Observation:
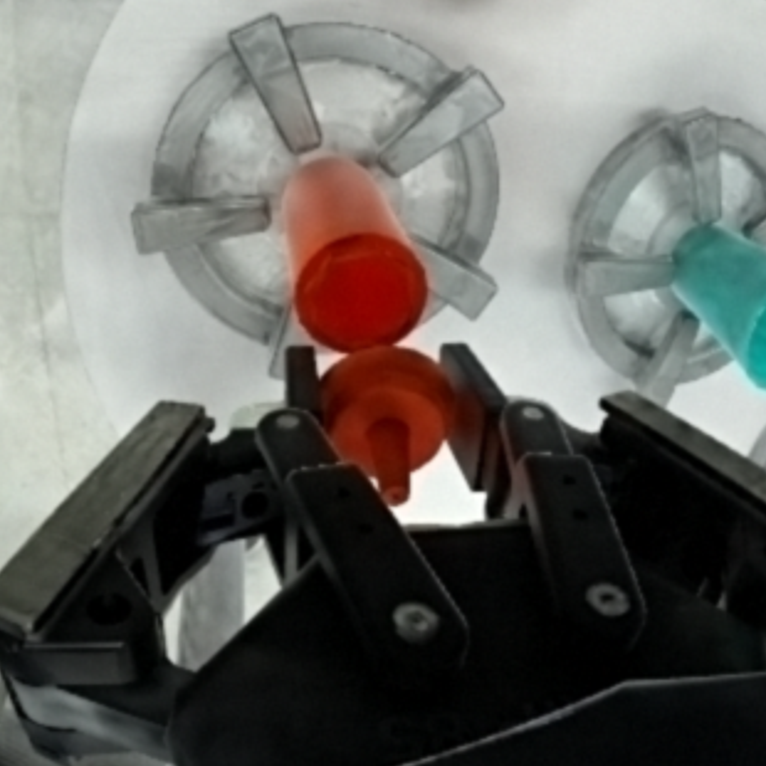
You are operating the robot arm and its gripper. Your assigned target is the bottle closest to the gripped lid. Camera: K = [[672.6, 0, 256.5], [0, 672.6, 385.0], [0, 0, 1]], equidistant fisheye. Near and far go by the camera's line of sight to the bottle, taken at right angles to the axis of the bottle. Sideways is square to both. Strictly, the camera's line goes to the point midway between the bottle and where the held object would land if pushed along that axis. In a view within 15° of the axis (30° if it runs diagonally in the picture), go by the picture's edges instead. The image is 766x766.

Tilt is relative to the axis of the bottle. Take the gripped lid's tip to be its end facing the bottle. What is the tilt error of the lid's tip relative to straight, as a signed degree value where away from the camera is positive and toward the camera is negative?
-3°
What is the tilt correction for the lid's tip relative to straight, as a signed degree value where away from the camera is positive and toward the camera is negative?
+3°
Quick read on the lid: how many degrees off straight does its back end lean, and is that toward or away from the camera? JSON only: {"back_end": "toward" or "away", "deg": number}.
{"back_end": "away", "deg": 3}
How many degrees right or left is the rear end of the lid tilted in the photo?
3° left.
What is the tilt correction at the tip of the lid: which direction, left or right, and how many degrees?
Left, 3°
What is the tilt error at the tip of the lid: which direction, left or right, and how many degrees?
Right, 3°
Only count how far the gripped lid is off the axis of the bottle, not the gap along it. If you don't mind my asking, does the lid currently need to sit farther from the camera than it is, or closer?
closer
